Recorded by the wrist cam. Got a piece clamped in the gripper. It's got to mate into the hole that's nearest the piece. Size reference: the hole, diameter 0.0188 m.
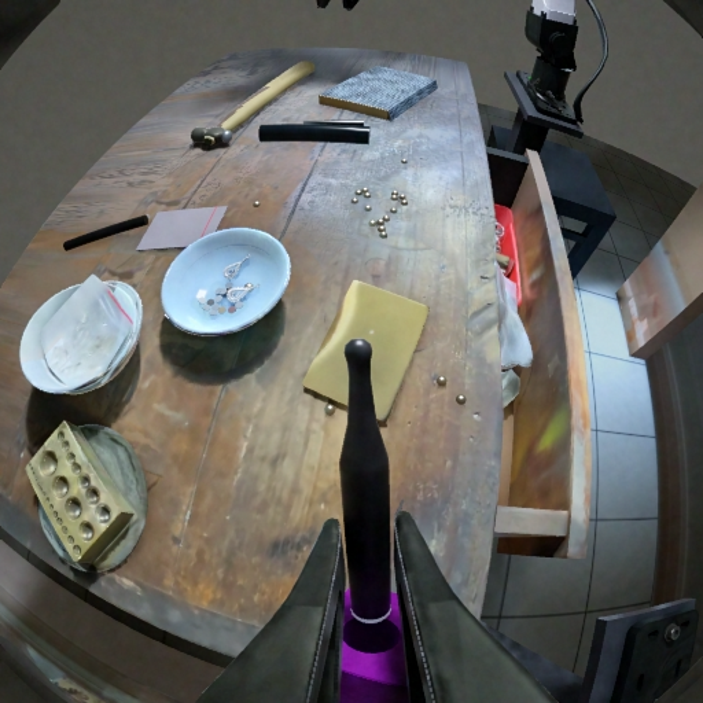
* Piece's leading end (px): (371, 612)
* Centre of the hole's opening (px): (370, 633)
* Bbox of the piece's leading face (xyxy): [352, 599, 389, 625]
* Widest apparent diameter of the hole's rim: 59 px
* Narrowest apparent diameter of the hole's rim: 38 px
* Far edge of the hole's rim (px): (372, 615)
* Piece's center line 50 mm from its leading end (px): (365, 488)
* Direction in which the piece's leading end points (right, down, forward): [0.06, 0.99, 0.14]
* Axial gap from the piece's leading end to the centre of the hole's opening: 5 mm
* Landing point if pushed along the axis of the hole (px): (370, 622)

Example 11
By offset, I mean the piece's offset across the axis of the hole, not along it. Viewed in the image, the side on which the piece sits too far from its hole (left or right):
Left

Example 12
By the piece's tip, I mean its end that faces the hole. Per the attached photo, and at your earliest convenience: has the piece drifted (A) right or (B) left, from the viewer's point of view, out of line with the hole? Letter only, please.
B

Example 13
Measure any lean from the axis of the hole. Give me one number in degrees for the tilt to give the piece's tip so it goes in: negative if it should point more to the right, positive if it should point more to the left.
+5°

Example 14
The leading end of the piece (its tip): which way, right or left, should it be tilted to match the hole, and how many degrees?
Left, 5°

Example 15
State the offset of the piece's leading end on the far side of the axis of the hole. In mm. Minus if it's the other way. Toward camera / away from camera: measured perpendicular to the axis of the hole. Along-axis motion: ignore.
6

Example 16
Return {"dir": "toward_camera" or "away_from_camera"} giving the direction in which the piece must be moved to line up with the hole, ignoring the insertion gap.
{"dir": "toward_camera"}

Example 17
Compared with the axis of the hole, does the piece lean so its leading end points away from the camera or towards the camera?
Away

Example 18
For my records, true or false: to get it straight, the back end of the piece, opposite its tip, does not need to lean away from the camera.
False
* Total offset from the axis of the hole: 6 mm
